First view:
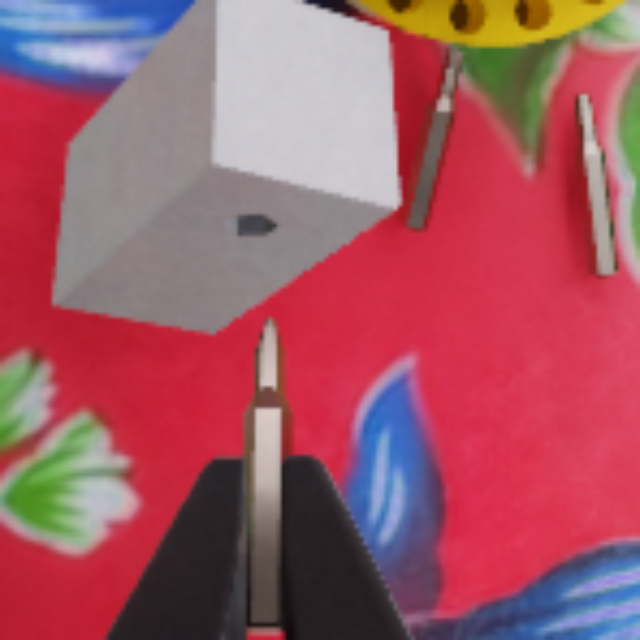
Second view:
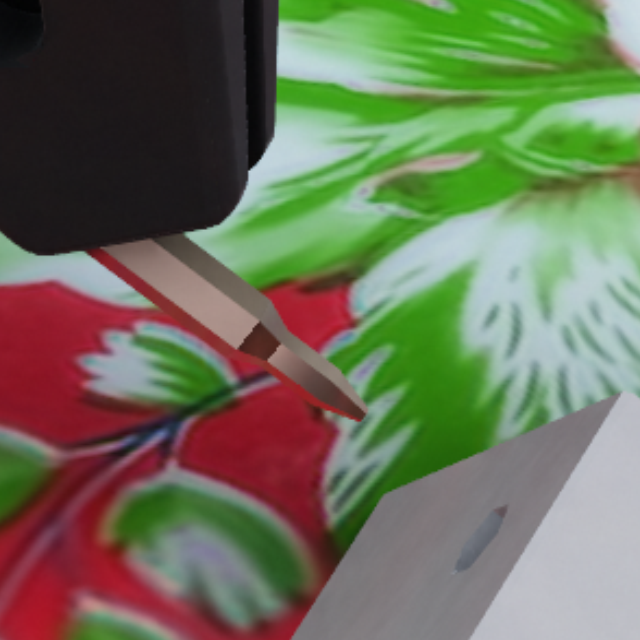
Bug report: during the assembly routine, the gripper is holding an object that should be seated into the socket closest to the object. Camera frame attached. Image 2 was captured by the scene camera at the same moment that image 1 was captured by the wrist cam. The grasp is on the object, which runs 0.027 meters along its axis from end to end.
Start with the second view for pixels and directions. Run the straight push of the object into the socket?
Not yet. Shift the object 2 mm toward the bottom of the picture and 4 mm further from the camera. Then slide it straight in.
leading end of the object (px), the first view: (269, 319)
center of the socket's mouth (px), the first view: (250, 225)
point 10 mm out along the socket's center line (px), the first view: (249, 318)
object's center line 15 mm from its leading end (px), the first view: (267, 482)
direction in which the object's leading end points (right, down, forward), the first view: [-0.01, -0.84, 0.55]
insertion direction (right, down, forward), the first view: [-0.03, -0.82, 0.56]
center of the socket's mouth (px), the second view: (480, 539)
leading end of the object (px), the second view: (363, 415)
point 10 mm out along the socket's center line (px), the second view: (357, 445)
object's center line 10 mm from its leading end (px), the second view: (234, 318)
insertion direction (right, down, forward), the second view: [0.76, 0.60, 0.25]
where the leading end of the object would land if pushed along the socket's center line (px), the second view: (509, 526)
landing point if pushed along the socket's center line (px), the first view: (269, 208)
